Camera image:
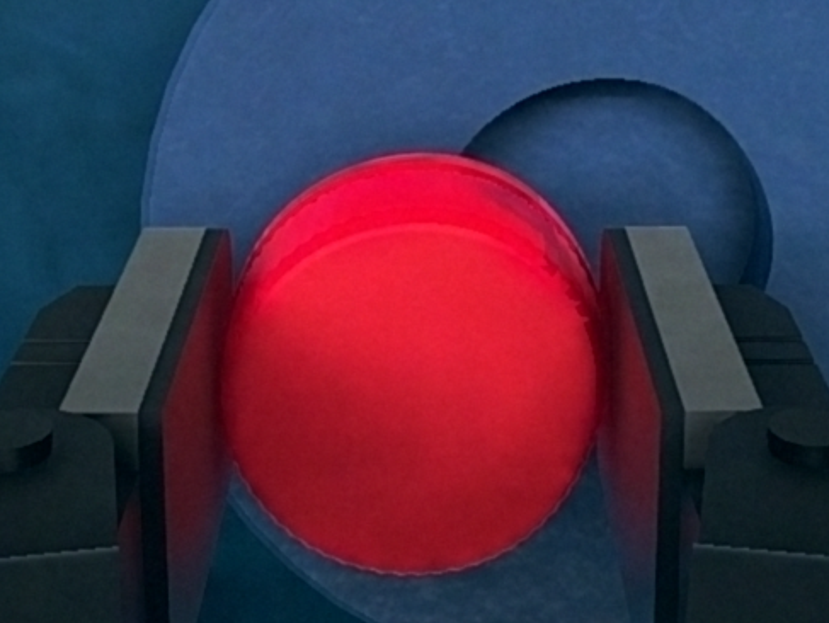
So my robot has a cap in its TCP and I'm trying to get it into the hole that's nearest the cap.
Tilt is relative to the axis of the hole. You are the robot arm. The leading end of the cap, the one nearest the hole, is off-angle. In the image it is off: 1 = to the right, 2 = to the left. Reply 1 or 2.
1
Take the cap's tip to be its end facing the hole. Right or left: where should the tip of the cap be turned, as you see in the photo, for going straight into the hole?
left
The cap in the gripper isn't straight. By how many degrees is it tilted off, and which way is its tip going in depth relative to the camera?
3°, tip toward the camera
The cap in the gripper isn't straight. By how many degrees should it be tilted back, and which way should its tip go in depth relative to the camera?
3°, tip away from the camera
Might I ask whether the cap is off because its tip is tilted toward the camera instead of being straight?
Yes
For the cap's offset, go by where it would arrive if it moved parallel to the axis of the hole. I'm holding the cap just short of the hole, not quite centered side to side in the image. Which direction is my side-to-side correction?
Rightward.
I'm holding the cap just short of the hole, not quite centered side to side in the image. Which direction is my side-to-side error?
Leftward.
